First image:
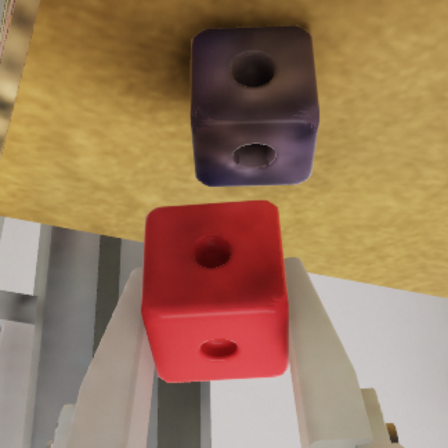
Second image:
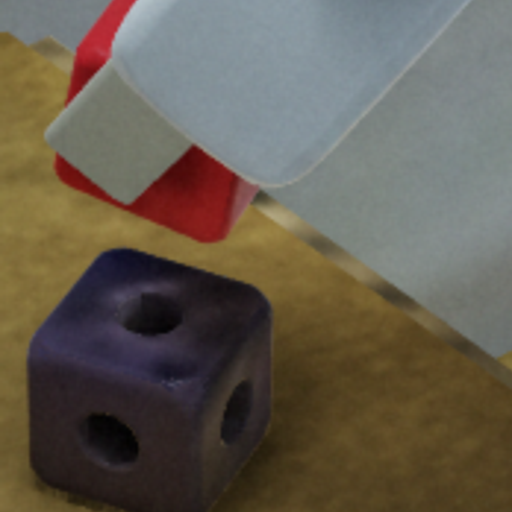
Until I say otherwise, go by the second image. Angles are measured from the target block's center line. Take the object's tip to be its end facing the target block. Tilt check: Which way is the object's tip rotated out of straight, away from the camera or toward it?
The tip is rotated 6° away from the camera.
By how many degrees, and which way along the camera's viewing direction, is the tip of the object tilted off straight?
6° away from the camera
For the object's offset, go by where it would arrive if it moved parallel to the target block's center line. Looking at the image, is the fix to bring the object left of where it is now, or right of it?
The fix is to bring it left.
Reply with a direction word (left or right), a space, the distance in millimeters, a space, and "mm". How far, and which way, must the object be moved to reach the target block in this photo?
left 4 mm
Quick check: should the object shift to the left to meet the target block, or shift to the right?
It should shift to the left.
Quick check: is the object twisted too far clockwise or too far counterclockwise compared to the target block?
counterclockwise
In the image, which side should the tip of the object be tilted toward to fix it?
Right
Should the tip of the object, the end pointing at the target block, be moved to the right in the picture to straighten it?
Yes
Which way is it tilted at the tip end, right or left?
left
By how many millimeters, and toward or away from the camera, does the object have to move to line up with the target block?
11 mm toward the camera.
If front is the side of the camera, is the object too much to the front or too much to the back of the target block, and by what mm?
Too much to the back, 11 mm.
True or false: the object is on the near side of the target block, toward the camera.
False
